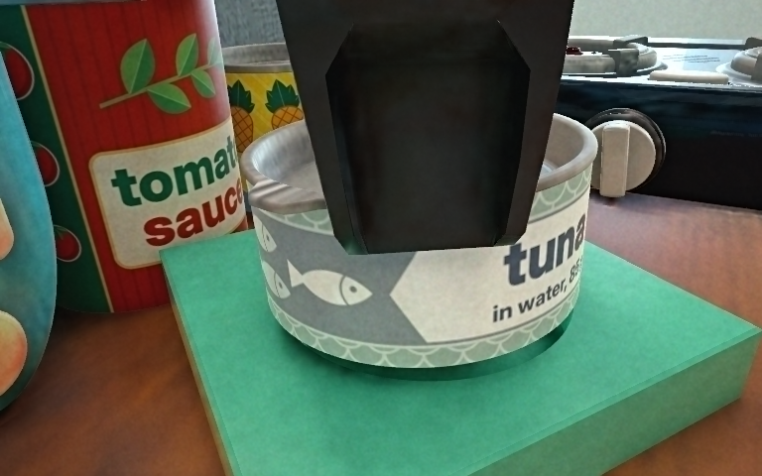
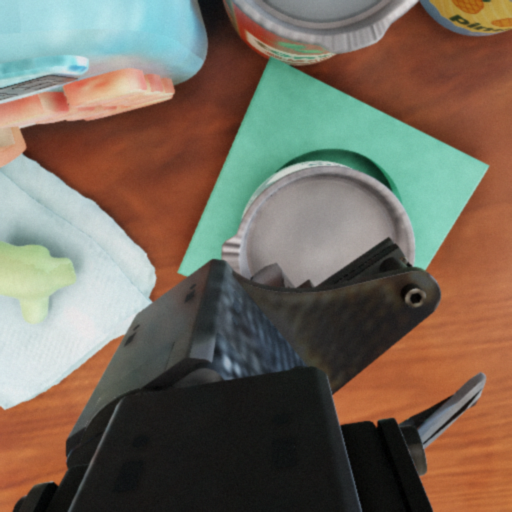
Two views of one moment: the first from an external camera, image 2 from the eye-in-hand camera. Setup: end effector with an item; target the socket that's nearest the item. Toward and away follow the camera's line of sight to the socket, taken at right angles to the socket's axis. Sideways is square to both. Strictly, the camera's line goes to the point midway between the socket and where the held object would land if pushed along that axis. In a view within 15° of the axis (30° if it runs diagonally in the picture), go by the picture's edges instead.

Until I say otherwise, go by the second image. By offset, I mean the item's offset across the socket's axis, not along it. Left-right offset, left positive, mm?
7.3 mm
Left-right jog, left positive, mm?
-7.3 mm
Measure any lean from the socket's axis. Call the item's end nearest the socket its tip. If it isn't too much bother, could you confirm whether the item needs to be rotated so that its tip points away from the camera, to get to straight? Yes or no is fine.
No
